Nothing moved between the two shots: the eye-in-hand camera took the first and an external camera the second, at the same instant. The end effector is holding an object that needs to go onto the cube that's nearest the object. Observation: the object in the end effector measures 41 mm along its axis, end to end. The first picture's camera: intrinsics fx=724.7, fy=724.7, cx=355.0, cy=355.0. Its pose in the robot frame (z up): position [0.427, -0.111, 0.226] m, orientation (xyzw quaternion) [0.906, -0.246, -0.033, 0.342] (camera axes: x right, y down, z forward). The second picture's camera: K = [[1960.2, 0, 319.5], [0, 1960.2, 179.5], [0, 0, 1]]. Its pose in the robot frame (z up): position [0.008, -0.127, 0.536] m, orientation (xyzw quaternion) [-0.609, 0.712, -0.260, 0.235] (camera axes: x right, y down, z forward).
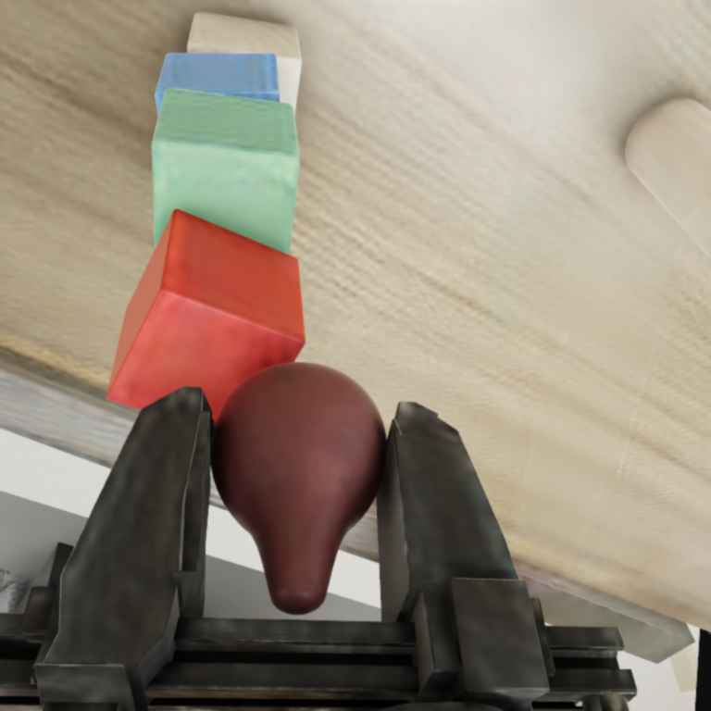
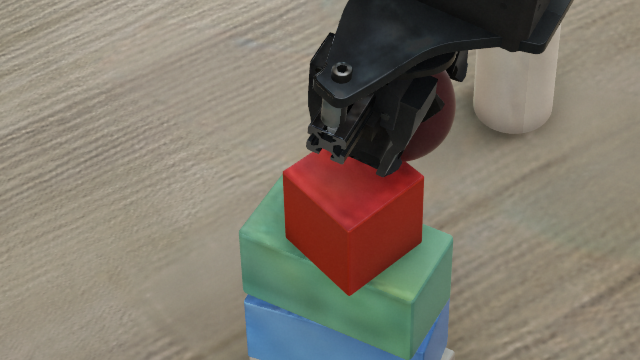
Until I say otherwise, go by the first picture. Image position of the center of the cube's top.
(205, 370)
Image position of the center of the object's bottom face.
(299, 415)
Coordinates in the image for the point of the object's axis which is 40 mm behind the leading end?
(298, 602)
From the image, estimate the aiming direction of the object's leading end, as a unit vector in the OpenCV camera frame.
[-0.05, -0.65, 0.76]
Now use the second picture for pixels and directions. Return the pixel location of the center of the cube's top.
(352, 174)
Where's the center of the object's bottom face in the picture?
(397, 124)
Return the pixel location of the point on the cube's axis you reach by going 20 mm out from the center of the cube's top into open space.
(351, 127)
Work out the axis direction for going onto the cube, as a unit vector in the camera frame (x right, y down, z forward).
[0.02, 0.66, 0.75]
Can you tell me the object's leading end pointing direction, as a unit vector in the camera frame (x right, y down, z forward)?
[0.02, 0.61, 0.79]
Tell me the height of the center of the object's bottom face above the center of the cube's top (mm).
6 mm
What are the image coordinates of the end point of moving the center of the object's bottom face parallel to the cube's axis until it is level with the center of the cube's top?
(397, 138)
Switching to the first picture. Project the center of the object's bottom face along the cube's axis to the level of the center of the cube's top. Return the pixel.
(298, 394)
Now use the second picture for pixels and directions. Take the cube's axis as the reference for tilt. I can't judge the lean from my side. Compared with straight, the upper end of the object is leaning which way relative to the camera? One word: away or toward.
toward
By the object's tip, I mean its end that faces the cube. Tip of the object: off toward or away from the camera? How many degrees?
Away, 3°
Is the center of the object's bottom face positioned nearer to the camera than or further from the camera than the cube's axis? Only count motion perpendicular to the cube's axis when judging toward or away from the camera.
further
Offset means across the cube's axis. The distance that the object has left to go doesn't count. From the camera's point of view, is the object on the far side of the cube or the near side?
The far side
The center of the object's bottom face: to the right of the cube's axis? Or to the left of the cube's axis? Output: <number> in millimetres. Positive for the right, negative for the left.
13
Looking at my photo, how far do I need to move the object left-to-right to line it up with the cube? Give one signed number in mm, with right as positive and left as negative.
-13 mm
